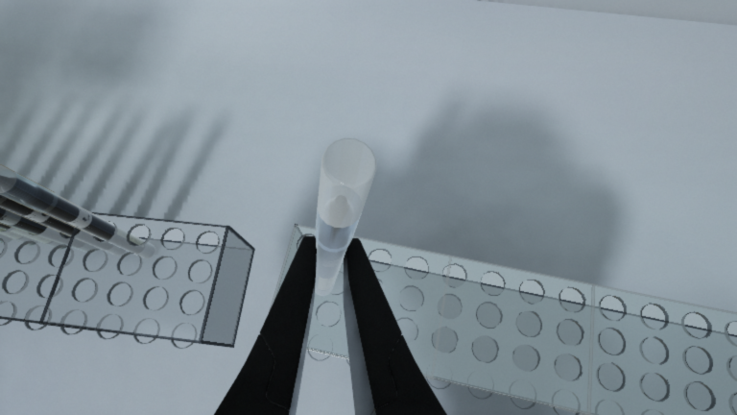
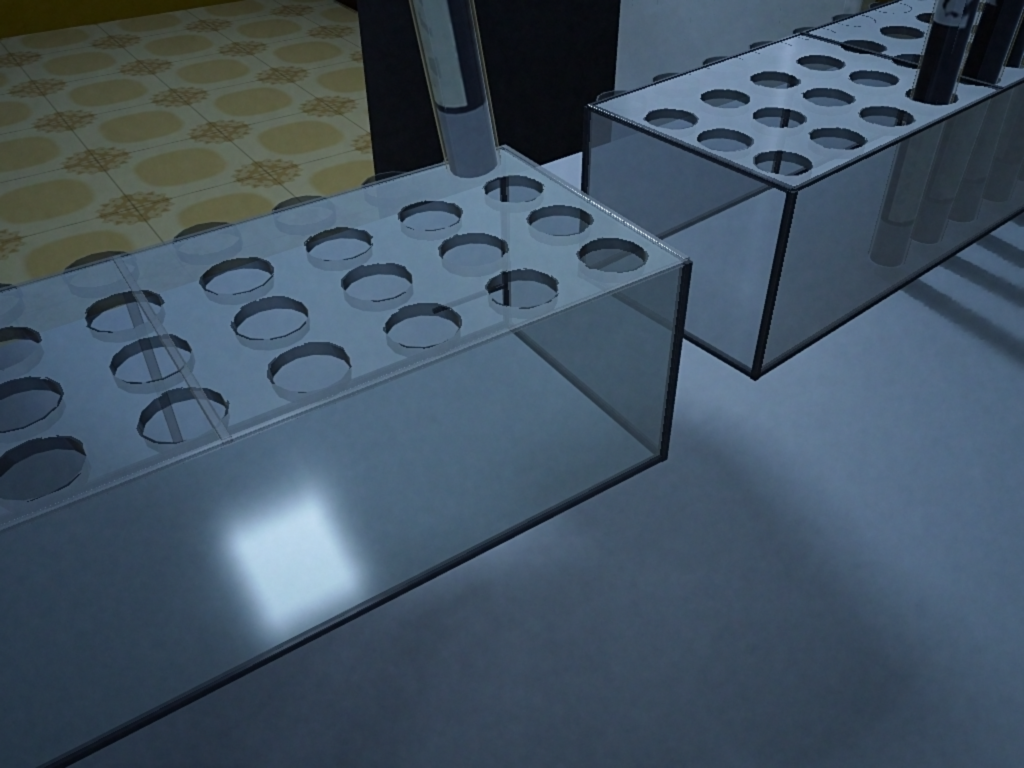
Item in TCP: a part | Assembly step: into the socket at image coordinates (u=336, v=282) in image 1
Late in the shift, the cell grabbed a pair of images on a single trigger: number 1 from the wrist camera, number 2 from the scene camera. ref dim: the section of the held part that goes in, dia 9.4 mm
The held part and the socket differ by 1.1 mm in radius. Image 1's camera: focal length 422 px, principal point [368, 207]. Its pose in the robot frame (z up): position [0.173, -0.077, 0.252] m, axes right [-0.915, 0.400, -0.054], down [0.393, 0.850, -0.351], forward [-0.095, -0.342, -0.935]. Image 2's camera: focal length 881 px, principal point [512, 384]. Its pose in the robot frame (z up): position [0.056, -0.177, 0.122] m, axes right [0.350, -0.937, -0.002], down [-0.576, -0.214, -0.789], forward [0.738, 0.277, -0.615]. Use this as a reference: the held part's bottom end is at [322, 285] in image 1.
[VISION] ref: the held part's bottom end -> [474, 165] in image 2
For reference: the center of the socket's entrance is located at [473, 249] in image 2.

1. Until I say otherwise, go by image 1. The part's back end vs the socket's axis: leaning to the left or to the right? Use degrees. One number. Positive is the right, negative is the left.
+11

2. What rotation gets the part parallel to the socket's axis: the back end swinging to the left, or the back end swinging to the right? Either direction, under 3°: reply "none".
Left

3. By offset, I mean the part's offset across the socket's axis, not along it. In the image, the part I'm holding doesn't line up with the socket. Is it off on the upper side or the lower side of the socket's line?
lower

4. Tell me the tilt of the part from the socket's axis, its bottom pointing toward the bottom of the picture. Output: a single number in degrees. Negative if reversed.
-1

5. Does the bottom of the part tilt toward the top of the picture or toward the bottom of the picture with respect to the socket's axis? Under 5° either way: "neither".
neither

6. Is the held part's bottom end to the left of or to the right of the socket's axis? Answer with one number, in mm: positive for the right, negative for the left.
-4.4
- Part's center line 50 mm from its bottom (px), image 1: [327, 262]
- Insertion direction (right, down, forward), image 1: [0.05, 0.35, 0.94]
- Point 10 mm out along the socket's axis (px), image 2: [471, 197]
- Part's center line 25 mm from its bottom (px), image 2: [445, 22]
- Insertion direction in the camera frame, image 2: [0.00, 0.79, 0.61]
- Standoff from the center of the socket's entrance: 13.2 mm
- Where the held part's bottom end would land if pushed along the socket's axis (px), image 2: [476, 233]
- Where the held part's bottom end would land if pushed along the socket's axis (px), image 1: [327, 290]

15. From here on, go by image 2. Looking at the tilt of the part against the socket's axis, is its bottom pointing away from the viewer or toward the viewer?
Away

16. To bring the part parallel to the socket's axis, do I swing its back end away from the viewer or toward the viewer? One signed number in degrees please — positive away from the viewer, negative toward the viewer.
+7

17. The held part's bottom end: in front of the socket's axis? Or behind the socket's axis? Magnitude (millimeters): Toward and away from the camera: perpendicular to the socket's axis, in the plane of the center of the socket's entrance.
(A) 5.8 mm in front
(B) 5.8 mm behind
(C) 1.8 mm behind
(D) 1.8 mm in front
B

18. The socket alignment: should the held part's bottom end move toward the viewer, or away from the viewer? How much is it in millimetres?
Toward, 5.8 mm
